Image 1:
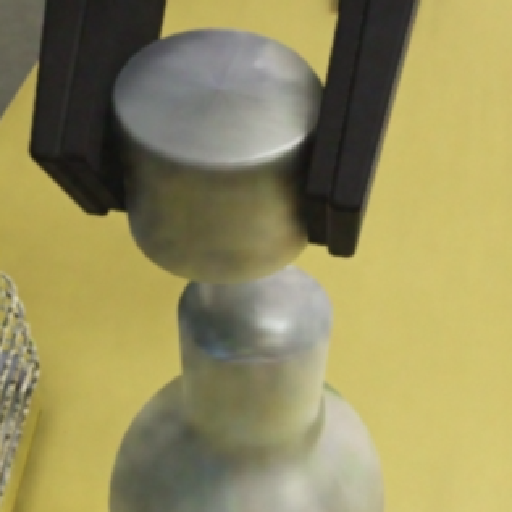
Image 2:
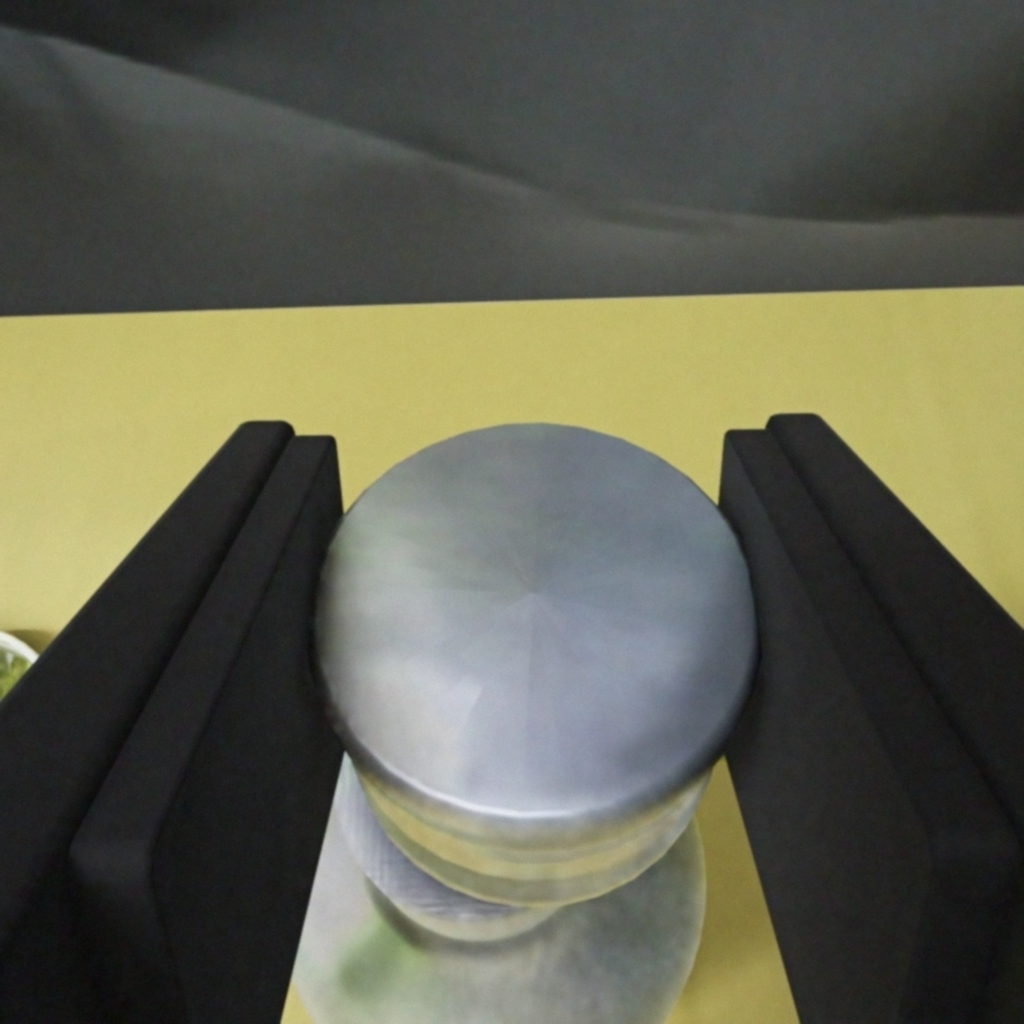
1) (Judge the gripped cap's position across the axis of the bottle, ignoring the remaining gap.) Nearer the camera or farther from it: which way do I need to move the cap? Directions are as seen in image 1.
Nearer the camera.

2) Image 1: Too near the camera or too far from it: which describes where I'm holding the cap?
Too far from it.

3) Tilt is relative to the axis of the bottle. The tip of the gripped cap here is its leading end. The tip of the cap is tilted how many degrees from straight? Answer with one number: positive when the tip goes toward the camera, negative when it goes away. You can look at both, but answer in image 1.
-4°

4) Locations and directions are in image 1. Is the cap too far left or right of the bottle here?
left

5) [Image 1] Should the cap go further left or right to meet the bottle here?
right

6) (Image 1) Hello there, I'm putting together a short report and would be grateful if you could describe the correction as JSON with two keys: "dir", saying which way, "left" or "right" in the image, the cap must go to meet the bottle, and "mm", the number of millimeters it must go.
{"dir": "right", "mm": 5.7}
